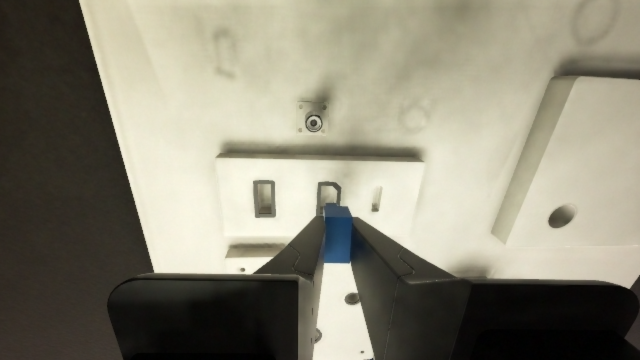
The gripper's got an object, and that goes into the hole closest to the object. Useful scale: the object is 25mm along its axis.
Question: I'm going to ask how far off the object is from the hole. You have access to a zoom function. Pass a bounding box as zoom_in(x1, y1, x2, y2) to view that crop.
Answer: zoom_in(280, 150, 410, 280)
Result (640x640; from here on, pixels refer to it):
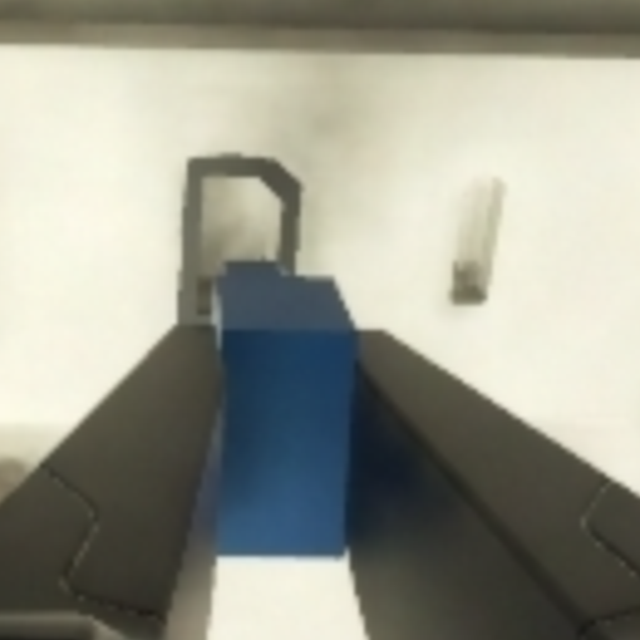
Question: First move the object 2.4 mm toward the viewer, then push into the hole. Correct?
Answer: No. Tilt the object's tail end 12° away from the viewer, pivoting on its leading end. Then make that move, and slide it straight in.
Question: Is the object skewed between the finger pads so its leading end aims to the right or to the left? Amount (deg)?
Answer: 0°
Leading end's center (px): (261, 339)
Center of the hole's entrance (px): (239, 246)
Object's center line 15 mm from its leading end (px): (273, 397)
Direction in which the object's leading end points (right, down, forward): [-0.02, -0.21, 0.98]
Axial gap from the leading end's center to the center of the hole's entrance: 16.7 mm
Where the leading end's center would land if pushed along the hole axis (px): (242, 264)
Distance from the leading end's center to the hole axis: 2.4 mm
